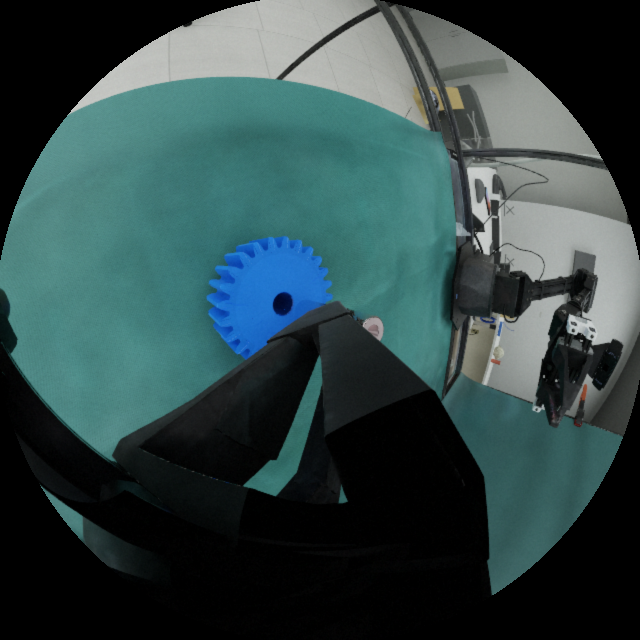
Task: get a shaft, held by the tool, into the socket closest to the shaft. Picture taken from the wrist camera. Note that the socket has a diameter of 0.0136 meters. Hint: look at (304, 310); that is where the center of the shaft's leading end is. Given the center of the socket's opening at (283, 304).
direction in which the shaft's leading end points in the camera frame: [-0.53, -0.19, 0.83]
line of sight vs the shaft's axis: 30 degrees
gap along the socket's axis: 21.8 mm
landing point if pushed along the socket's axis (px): (283, 303)
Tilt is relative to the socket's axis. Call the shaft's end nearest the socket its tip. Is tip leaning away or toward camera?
away
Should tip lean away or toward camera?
toward
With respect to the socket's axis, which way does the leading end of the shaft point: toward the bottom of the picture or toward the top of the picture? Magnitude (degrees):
0 degrees
